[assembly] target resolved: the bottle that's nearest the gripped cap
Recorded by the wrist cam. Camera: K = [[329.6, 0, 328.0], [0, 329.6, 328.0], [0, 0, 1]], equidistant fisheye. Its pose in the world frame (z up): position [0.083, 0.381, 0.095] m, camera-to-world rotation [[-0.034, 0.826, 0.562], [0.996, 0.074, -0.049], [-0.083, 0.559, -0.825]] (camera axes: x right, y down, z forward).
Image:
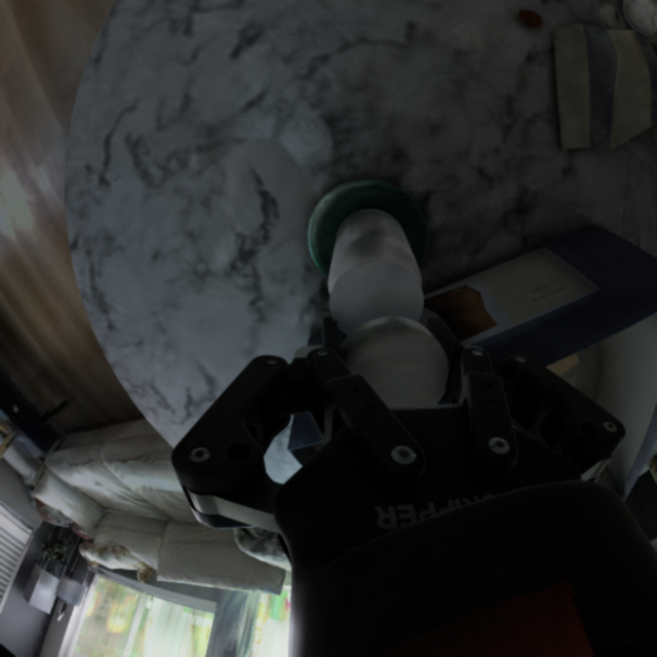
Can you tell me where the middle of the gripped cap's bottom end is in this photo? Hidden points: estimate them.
(388, 367)
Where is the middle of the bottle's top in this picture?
(376, 305)
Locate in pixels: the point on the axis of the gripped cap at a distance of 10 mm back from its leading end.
(393, 378)
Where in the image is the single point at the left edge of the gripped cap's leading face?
(334, 376)
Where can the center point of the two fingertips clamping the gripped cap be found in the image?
(380, 332)
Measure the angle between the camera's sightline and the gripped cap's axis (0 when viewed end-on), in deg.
30°
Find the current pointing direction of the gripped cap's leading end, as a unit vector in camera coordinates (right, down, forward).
[-0.03, -0.35, 0.93]
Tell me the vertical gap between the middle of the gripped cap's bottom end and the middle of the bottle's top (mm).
16.3 mm
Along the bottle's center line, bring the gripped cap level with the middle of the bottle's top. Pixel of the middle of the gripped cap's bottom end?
(386, 346)
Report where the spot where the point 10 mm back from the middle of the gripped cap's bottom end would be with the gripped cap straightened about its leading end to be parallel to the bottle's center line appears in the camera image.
(390, 382)
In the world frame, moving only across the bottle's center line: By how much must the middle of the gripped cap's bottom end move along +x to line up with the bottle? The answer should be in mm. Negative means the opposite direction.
-22.7
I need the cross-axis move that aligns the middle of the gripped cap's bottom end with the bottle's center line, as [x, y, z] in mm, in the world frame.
[-22.7, -7.6, 0.0]
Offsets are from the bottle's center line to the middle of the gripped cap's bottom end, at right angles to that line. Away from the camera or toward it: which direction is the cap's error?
Away from the camera.
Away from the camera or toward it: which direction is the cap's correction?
Toward the camera.
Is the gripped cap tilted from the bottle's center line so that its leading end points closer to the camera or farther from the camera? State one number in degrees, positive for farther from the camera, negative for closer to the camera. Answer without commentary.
12
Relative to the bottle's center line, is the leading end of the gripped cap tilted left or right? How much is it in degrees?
left, 8°
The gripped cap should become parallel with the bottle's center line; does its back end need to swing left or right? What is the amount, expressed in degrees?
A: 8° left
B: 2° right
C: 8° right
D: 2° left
A
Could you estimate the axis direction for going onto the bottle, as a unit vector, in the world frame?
[0.00, 0.00, -1.00]
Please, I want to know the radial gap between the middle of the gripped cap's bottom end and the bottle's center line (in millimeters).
23.9 mm
